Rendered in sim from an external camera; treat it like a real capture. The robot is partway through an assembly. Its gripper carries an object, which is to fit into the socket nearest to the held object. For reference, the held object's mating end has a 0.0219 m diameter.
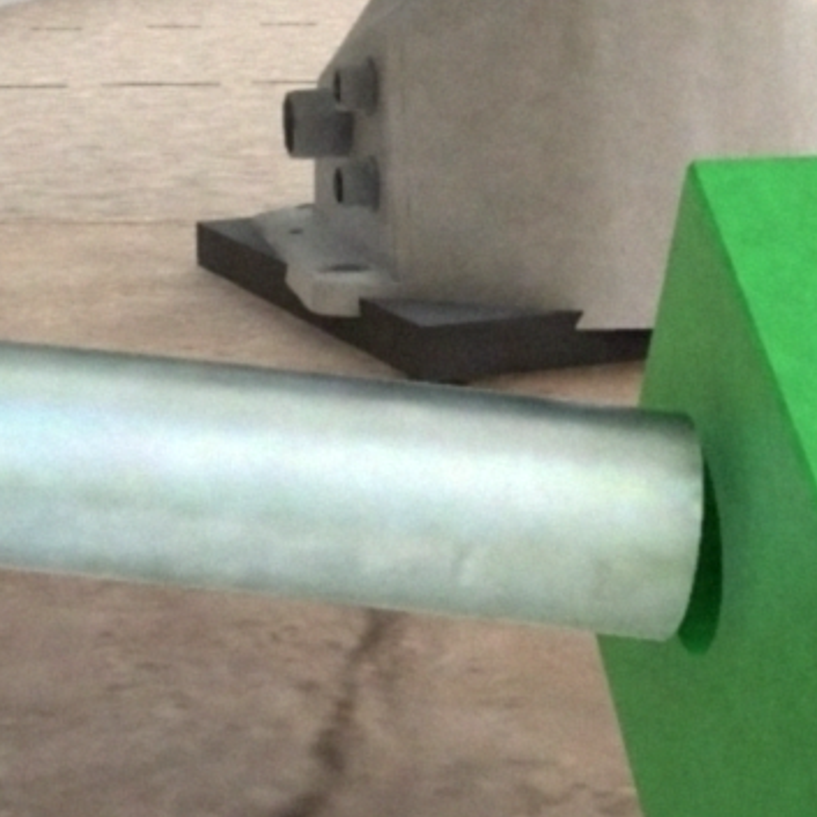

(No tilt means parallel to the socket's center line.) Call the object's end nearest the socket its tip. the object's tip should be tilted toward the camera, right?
no
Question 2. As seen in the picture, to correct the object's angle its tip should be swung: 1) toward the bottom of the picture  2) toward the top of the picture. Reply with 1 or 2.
2
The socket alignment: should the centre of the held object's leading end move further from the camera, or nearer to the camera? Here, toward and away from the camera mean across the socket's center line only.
Further
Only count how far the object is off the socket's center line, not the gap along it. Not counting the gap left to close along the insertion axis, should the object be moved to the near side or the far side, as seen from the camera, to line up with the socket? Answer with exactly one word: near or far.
far
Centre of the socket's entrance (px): (686, 537)
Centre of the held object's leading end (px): (679, 526)
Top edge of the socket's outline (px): (677, 419)
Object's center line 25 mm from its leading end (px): (415, 499)
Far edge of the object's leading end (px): (654, 528)
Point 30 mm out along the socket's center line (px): (383, 552)
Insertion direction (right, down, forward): [1.00, -0.04, 0.05]
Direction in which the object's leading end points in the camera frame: [1.00, 0.10, -0.01]
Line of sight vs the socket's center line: 74°
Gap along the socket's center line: 3.0 mm
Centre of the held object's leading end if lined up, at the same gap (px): (656, 539)
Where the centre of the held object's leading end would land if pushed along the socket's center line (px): (711, 524)
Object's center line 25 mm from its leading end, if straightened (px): (416, 538)
